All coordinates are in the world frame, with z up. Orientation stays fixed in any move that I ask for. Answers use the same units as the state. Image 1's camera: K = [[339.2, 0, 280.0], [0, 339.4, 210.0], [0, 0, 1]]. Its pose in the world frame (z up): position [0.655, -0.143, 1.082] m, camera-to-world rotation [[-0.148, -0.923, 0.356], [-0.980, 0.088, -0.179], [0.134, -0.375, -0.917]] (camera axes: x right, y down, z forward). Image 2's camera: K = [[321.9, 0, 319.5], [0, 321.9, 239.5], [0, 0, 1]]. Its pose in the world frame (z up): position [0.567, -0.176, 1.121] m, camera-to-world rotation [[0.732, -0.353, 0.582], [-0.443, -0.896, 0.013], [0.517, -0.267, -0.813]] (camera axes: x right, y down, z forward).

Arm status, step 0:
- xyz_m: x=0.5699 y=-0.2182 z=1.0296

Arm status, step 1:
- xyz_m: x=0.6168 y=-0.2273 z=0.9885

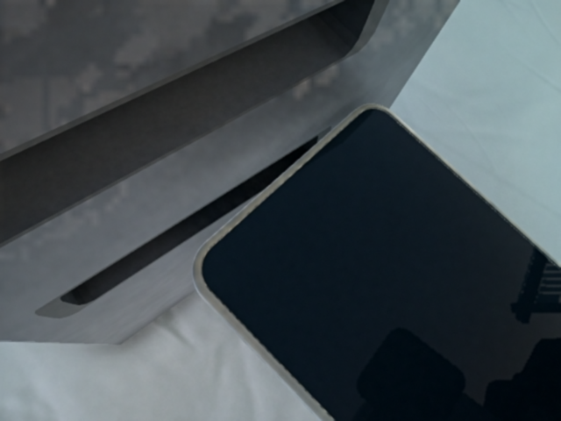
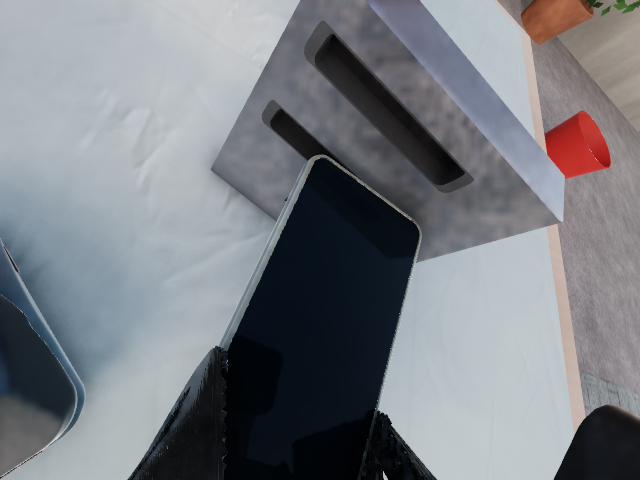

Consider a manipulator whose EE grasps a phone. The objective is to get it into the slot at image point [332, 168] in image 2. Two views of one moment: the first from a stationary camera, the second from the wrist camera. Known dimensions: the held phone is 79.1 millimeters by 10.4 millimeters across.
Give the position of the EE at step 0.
x=0.5699 y=-0.2182 z=1.0296

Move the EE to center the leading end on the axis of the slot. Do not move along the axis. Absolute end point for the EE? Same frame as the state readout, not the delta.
x=0.6056 y=-0.2078 z=0.9761
